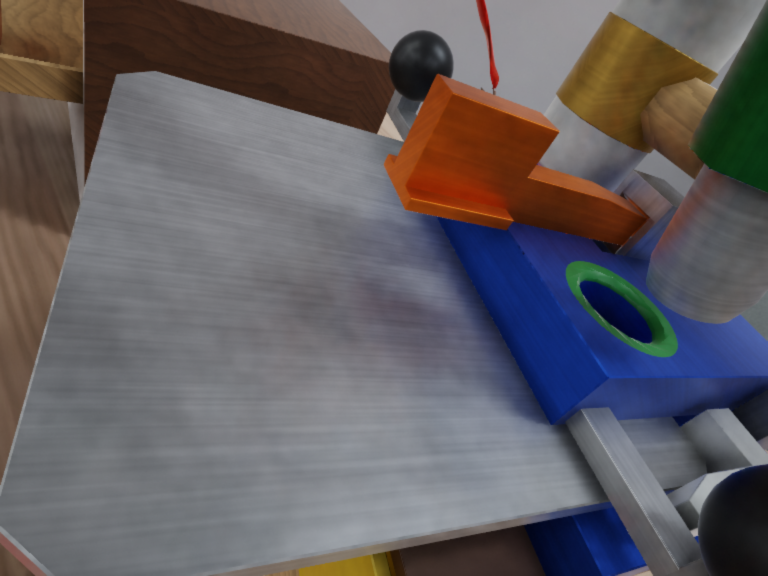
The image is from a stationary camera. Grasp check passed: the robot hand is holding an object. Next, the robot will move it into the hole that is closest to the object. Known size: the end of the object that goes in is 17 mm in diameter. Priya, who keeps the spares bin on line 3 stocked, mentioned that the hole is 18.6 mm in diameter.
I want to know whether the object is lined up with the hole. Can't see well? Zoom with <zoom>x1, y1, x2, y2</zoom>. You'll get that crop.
<zoom>408, 120, 768, 480</zoom>
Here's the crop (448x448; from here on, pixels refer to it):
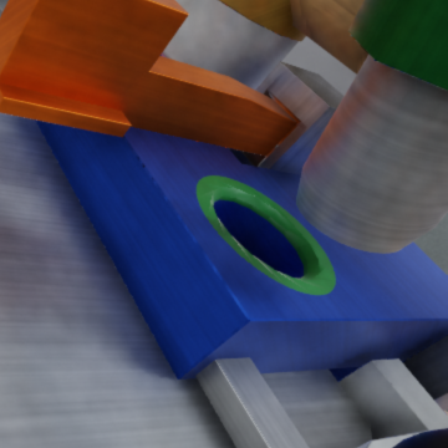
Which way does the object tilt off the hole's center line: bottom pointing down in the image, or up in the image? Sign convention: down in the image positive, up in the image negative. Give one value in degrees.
13
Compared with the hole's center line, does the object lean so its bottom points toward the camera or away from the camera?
Away
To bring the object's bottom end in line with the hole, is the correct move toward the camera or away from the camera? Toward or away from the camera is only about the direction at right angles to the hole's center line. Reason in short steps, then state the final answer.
Bottom at [348, 220], hole at [264, 230]
Gap along the axis ≈ 12.6 mm
Pushed straight in, it lands at [283, 275]
Its miss has a component of 21.4 px toward the camera
Scale that way ≈ 2.55 px/mm
Offset = 21.4 / 2.55 = 8.4 mm
Final answer: Away
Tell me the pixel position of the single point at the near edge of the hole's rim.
[244, 246]
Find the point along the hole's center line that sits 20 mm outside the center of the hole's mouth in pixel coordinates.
[360, 140]
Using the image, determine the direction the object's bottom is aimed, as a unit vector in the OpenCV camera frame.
[-0.13, 0.78, 0.61]
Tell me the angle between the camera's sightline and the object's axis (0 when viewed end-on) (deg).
63
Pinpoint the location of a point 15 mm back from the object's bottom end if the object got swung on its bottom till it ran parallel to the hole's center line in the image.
[443, 139]
